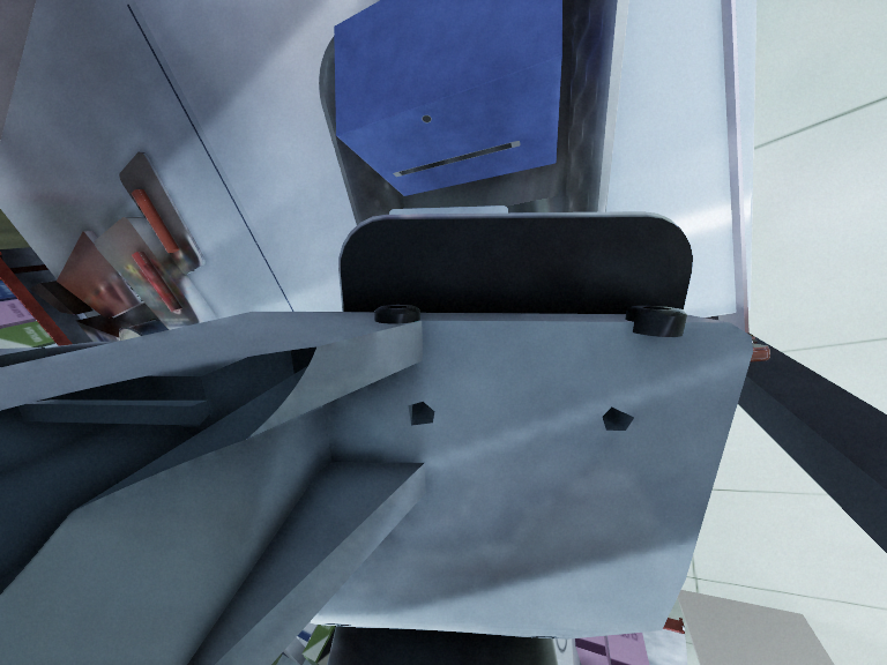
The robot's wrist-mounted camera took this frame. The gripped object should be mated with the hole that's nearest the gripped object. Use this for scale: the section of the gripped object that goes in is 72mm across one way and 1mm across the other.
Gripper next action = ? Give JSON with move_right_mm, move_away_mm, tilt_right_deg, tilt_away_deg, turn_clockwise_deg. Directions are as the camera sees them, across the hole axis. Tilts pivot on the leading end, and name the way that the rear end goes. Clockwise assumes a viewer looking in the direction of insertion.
{"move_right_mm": 2.1, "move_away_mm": 10.7, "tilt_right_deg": 0, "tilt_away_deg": 0, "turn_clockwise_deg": -19}
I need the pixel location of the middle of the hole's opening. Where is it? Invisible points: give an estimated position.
[451, 160]
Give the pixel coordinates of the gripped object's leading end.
[448, 207]
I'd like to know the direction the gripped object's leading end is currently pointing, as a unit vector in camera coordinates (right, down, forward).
[-0.01, -1.00, -0.04]
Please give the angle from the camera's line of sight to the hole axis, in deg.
58°
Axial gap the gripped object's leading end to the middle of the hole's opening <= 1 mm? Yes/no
no
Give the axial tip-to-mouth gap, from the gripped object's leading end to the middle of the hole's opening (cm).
3.45 cm
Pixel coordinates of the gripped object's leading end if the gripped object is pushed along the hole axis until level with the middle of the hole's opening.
[447, 149]
